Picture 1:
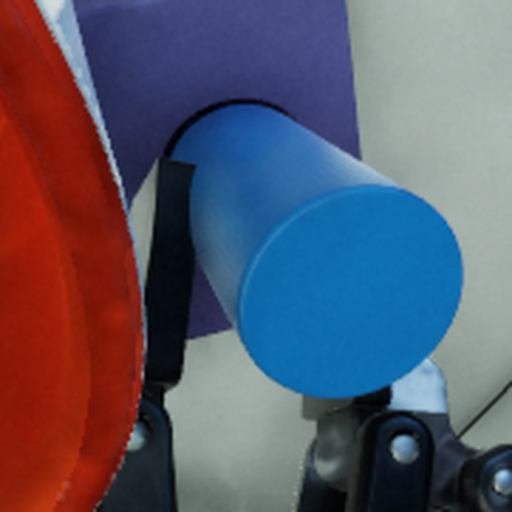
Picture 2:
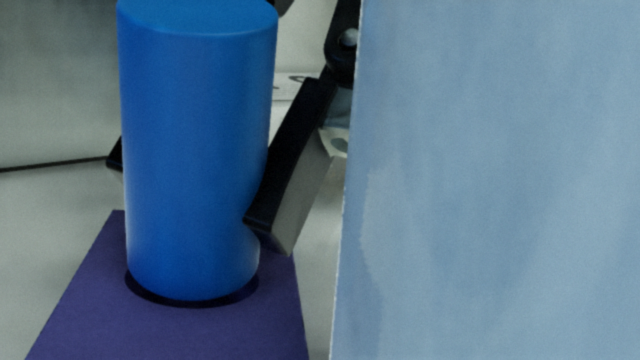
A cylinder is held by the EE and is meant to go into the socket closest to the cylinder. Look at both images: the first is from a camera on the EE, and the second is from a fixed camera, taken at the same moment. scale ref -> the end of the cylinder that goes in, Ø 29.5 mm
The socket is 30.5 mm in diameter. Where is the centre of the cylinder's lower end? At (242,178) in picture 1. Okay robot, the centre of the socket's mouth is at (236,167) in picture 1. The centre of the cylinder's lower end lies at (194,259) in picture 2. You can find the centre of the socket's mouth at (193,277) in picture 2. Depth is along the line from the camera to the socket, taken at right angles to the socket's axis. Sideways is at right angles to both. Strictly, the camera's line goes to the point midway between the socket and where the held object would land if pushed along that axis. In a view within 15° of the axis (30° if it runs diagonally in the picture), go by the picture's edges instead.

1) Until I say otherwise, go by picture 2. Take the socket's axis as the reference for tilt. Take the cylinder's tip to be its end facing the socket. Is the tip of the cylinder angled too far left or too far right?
Too far right
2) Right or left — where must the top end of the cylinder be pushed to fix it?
It must be pushed to the right.
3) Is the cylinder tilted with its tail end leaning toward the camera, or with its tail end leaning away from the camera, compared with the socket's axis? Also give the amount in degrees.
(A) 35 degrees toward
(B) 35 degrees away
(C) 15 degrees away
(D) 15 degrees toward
D
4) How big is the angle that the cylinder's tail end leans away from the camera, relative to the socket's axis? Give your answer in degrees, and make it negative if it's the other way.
-15
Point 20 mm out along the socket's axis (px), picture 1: (265,221)
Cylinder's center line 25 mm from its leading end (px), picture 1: (278,218)
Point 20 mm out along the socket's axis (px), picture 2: (198,195)
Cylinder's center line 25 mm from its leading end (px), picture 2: (196,165)
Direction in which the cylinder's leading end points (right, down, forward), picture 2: [-0.12, 0.85, 0.51]
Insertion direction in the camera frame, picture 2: [-0.11, 0.95, 0.28]
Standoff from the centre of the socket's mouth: 4.7 mm
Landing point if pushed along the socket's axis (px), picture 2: (192,278)
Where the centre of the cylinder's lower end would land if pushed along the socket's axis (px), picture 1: (236,166)
